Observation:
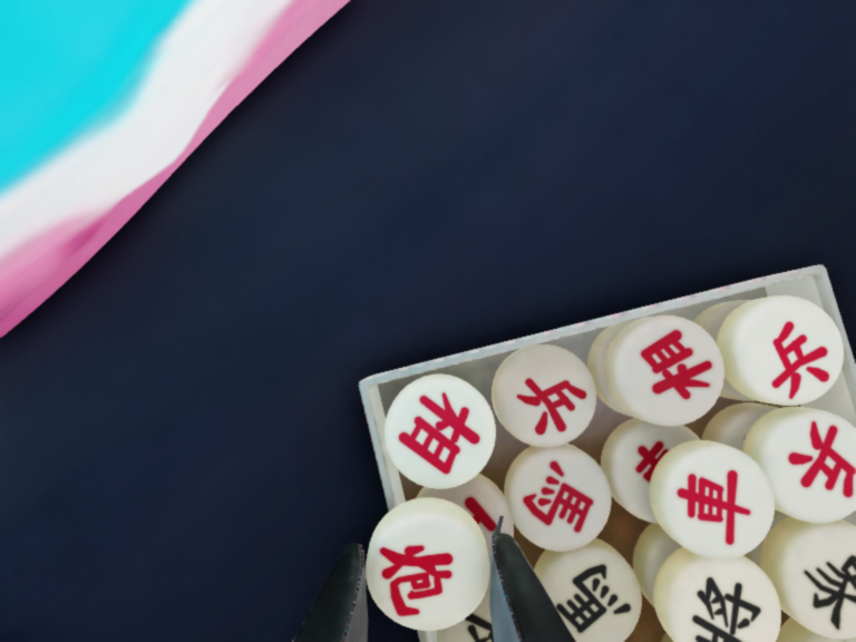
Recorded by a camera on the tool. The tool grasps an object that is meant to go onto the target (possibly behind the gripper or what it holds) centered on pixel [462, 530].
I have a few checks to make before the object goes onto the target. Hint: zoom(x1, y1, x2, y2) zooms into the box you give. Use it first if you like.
zoom(310, 332, 620, 642)
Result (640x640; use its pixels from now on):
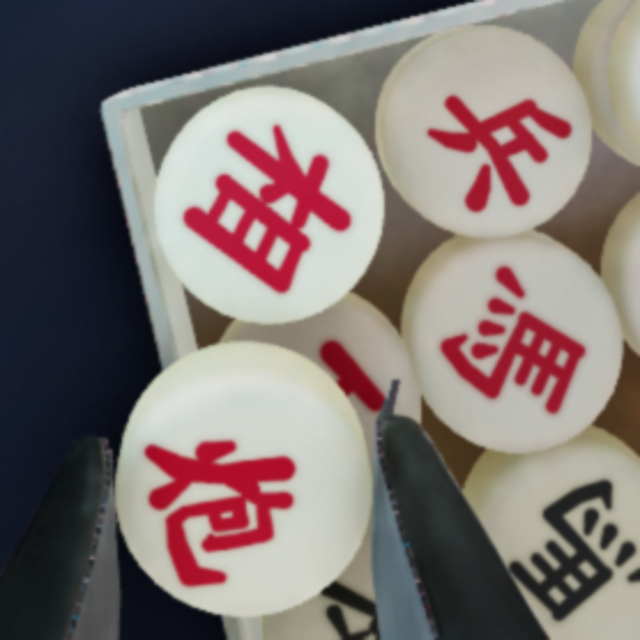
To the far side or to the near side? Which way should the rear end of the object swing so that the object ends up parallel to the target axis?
Near side
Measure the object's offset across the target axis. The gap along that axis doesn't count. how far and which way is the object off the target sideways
9 mm left
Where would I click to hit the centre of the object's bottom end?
(243, 450)
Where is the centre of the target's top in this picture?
(315, 410)
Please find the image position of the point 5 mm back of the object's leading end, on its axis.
(243, 478)
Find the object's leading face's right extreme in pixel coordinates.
(362, 439)
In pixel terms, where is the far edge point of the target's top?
(325, 521)
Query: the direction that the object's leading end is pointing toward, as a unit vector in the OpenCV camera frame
[0.00, -0.09, 1.00]
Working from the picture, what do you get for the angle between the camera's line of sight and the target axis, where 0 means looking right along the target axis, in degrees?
21 degrees
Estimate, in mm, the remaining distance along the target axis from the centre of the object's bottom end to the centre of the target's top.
10 mm
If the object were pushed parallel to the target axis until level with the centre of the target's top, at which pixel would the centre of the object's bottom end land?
(243, 412)
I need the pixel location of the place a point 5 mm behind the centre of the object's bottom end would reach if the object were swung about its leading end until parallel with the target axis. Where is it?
(243, 471)
